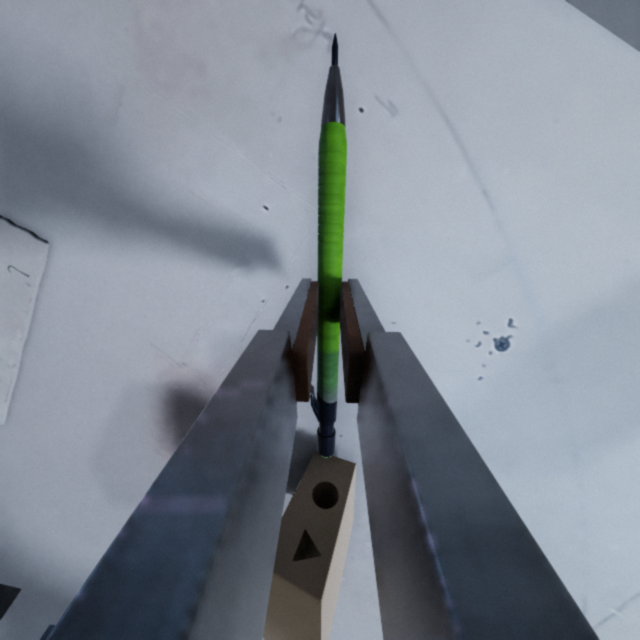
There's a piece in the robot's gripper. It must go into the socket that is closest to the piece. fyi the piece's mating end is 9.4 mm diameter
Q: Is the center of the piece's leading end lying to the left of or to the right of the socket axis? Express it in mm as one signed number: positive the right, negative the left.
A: 0
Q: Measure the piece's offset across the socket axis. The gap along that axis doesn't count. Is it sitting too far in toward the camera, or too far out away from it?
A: Too far out away from it
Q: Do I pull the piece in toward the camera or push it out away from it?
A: Pull it in toward the camera, 6 mm.
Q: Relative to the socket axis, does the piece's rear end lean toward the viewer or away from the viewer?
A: toward
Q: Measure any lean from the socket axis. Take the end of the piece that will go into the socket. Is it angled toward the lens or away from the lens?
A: Away from the lens
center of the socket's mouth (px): (325, 494)
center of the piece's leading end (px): (325, 450)
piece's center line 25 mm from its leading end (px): (326, 409)
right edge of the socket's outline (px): (338, 495)
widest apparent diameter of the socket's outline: 28 px
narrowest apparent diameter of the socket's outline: 26 px
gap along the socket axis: 21 mm
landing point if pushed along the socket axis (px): (325, 483)
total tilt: 5.7 degrees
